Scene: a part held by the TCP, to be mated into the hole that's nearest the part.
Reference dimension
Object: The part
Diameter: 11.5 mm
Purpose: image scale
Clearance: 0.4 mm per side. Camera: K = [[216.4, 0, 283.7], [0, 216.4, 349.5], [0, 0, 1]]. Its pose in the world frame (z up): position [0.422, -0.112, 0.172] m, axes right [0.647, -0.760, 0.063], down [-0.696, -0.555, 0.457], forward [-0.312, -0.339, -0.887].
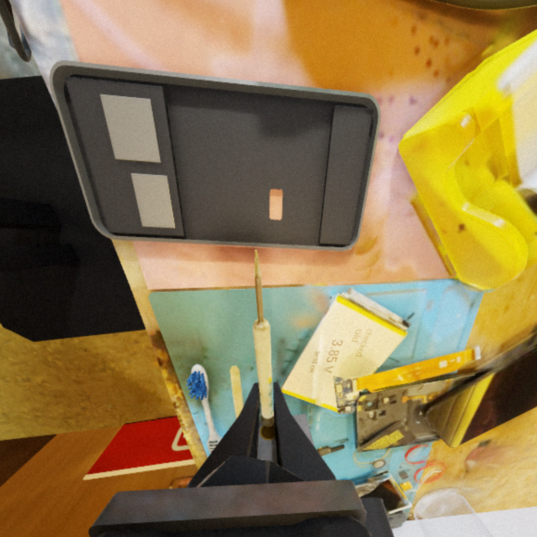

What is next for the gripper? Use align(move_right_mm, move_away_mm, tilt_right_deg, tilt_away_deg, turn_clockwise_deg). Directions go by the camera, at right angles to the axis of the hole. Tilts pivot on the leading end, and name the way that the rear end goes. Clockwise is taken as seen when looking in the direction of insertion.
align(0.3, -6.2, -1, 5, 0)
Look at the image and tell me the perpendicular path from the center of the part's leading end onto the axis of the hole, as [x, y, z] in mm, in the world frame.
[-0.6, -1.5, 6.0]
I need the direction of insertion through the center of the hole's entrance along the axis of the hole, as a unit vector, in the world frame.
[-0.73, -0.64, -0.23]
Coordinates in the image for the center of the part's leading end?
(267, 421)
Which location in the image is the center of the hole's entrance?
(269, 431)
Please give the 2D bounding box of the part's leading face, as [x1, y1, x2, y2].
[261, 416, 274, 427]
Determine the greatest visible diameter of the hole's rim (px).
16
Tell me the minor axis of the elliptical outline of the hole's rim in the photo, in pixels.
15
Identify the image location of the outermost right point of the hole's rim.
(277, 430)
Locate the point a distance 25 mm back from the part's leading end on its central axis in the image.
(266, 405)
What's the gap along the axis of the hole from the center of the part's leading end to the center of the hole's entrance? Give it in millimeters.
3.7 mm
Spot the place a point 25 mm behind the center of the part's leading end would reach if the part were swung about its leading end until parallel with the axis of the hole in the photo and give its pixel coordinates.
(266, 402)
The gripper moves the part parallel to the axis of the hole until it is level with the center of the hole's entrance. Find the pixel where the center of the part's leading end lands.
(268, 424)
